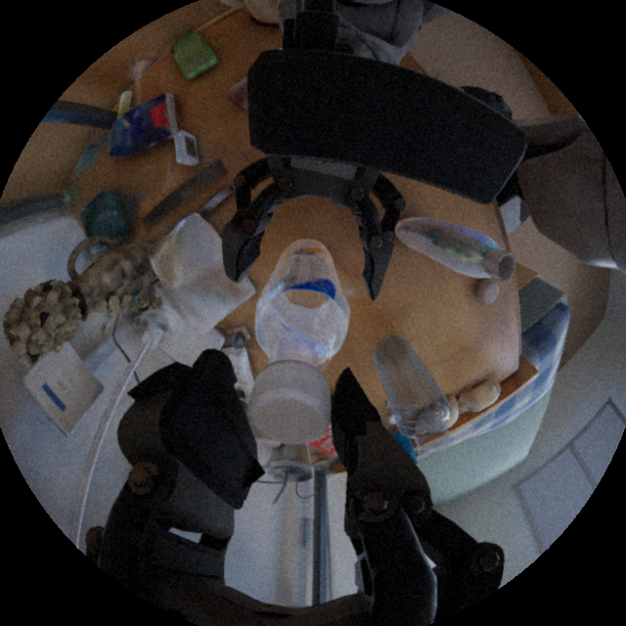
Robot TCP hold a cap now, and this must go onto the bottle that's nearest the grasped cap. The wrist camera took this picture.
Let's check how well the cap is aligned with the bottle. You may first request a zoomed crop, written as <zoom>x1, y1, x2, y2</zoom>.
<zoom>190, 300, 360, 470</zoom>
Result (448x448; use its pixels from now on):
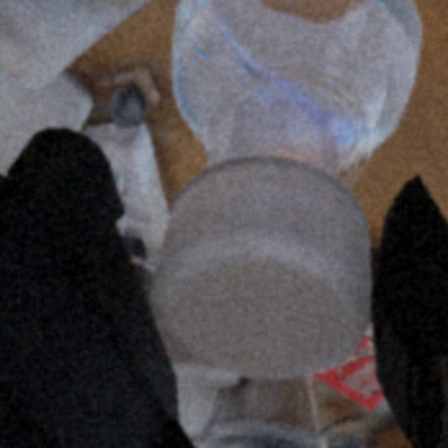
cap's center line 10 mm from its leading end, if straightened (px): (264, 286)
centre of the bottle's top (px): (271, 196)
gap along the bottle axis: 15.6 mm
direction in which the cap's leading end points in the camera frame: [0.00, -0.38, 0.92]
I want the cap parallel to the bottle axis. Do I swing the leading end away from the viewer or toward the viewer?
toward
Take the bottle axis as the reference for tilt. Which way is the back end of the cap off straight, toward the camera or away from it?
Toward the camera, by 4°.
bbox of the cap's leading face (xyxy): [170, 153, 368, 301]
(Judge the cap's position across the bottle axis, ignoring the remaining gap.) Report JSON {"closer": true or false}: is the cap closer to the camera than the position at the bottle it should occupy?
{"closer": true}
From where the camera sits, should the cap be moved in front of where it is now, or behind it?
behind
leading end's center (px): (268, 235)
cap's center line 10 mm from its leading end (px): (263, 282)
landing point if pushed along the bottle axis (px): (275, 169)
